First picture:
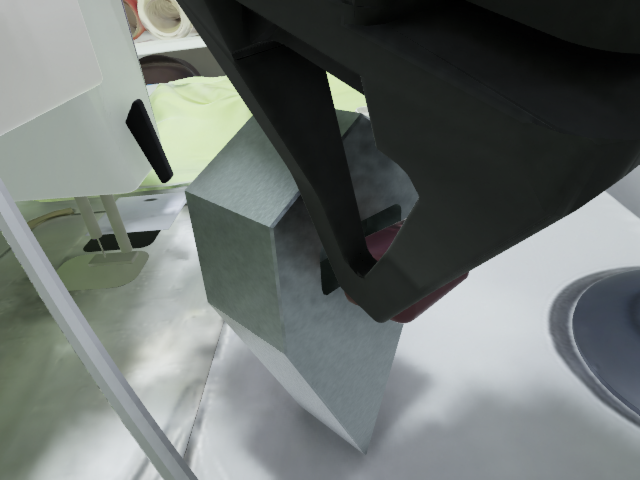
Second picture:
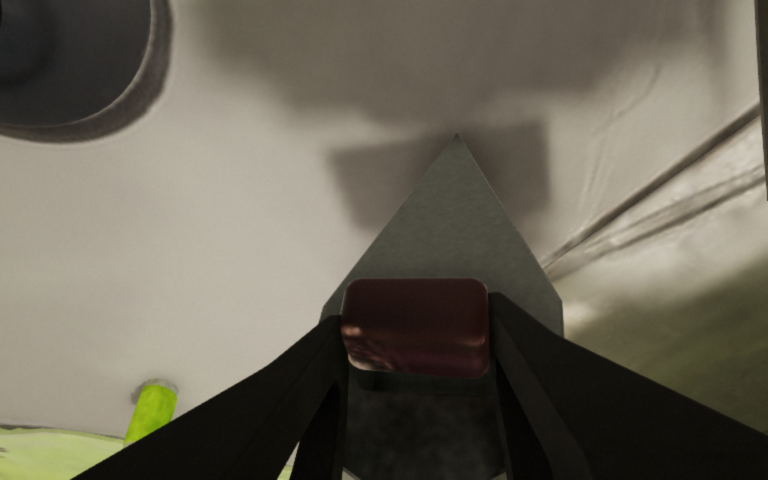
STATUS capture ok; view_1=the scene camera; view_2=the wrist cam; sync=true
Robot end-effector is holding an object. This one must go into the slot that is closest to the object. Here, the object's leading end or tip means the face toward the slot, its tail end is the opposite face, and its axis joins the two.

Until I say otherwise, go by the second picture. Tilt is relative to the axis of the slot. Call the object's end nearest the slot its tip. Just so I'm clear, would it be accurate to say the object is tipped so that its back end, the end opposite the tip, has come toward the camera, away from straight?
Yes
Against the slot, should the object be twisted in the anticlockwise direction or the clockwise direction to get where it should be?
anticlockwise
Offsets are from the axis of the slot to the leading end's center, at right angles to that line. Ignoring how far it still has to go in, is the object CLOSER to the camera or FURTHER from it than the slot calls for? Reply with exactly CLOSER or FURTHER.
FURTHER
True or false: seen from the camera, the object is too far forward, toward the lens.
False
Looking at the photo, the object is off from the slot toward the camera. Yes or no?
No
